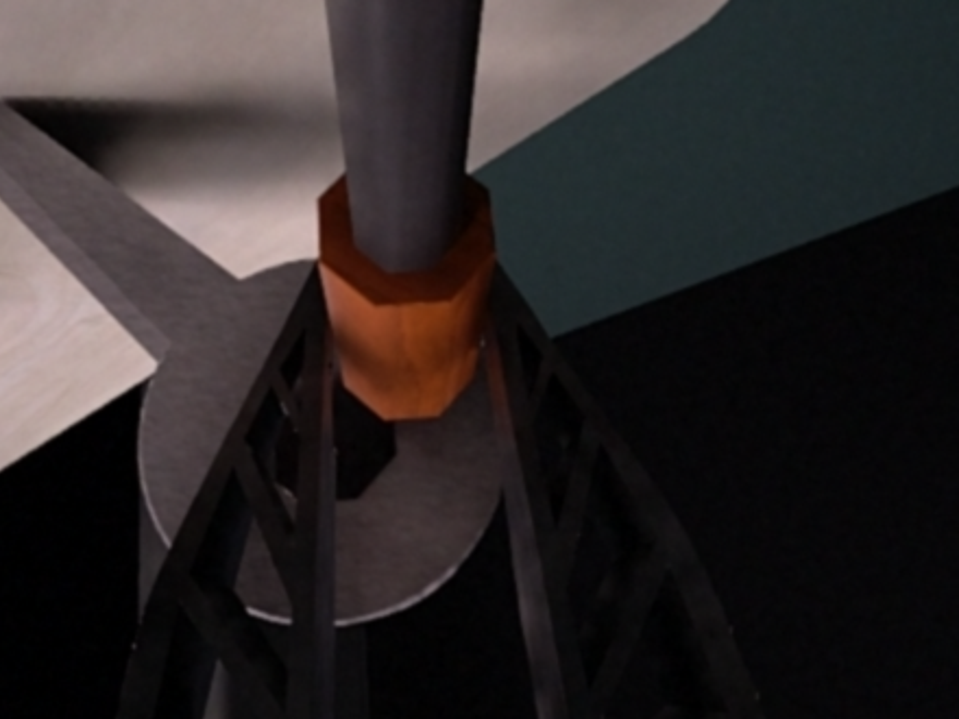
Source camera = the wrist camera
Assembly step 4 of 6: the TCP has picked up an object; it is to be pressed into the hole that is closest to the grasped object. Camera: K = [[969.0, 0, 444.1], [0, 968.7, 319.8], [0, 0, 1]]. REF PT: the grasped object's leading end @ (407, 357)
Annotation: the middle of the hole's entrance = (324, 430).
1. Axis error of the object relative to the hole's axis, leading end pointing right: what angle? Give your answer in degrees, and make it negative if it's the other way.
-1
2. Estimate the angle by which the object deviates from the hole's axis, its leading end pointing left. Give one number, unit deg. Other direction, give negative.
1
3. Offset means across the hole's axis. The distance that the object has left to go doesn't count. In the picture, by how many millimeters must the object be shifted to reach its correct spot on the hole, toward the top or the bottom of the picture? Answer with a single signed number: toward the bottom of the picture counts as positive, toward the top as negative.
+8.6 mm
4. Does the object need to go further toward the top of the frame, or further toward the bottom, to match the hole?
Further toward the bottom
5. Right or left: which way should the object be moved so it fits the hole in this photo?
left
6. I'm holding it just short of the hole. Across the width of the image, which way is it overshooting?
To the right.
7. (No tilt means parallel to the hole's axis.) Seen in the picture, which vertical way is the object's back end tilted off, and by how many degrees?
Up, 5°
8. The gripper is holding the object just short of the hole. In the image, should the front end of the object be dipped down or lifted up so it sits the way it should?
up
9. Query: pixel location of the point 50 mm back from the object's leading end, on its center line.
(405, 164)
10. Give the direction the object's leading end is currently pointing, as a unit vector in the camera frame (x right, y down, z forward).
[-0.03, 0.37, 0.93]
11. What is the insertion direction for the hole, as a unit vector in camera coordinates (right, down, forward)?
[-0.01, 0.28, 0.96]
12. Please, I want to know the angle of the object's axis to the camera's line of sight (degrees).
19°
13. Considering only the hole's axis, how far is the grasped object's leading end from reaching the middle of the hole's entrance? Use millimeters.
Unclear from nearly end-on: roughly 6 to 20 mm. A look from the side would help.
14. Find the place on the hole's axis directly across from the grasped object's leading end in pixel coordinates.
(318, 420)
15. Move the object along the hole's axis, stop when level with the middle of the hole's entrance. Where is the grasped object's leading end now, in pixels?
(408, 371)
